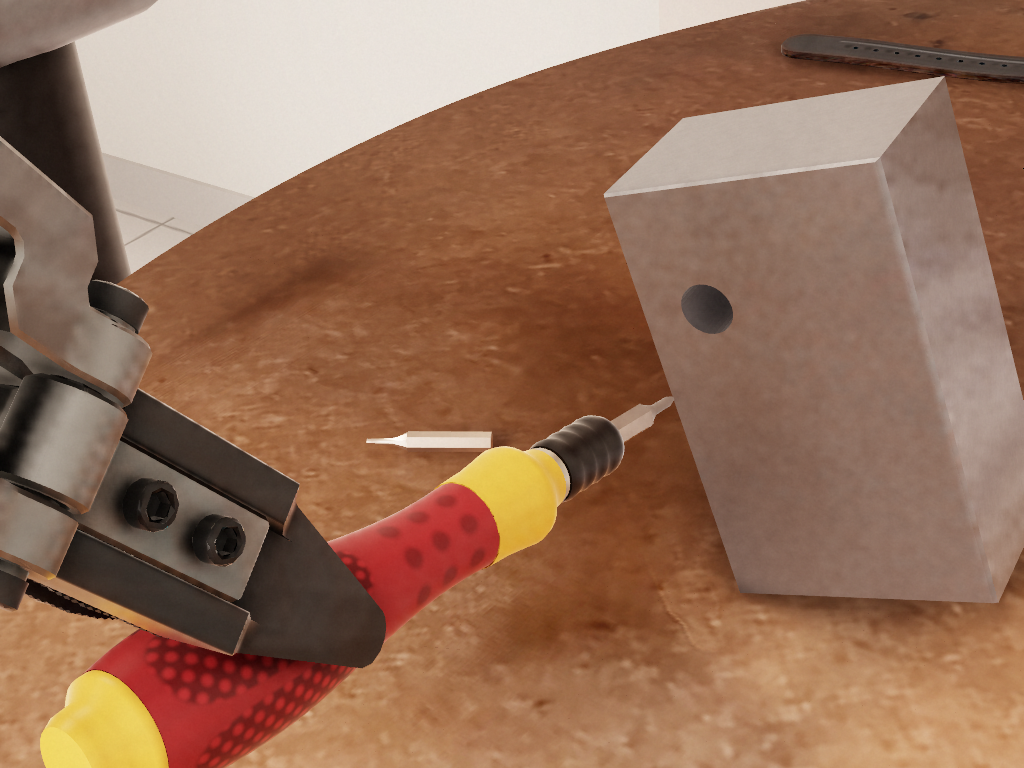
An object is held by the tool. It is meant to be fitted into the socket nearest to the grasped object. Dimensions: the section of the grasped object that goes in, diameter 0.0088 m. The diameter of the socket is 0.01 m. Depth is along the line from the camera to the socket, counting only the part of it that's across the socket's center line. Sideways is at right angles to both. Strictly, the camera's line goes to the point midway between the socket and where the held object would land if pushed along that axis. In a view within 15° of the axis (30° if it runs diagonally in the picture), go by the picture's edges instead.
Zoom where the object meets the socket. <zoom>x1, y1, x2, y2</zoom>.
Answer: <zoom>470, 250, 840, 620</zoom>
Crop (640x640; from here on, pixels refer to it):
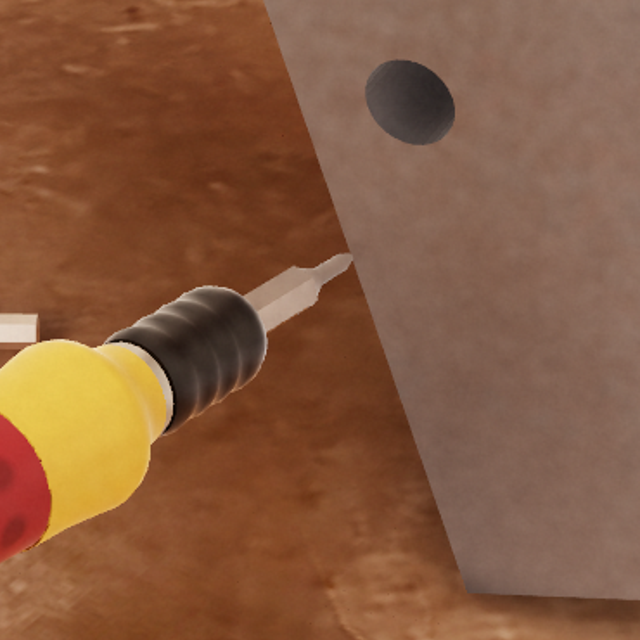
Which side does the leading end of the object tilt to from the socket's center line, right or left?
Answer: Right
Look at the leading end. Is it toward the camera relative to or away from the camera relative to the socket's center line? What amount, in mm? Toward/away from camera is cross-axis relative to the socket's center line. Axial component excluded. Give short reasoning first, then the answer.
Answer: Leading end at [350, 256], socket at [409, 102]
Gap along the axis ≈ 20.7 mm
Pushed straight in, it lands at [435, 151]
Its miss has a component of 22.0 px away from the camera
Scale that way ≈ 7.64 px/mm
Offset = 22.0 / 7.64 = 2.9 mm
Final answer: Away, 2.9 mm
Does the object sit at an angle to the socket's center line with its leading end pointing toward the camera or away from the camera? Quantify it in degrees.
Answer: Away, 3°
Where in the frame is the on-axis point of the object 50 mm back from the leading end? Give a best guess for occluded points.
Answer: [24, 455]
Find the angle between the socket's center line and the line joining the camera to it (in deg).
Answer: 39°
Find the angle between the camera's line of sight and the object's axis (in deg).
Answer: 40°
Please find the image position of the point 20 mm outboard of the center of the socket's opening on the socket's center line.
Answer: [326, 201]
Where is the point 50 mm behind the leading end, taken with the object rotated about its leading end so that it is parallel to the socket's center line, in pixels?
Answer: [102, 563]
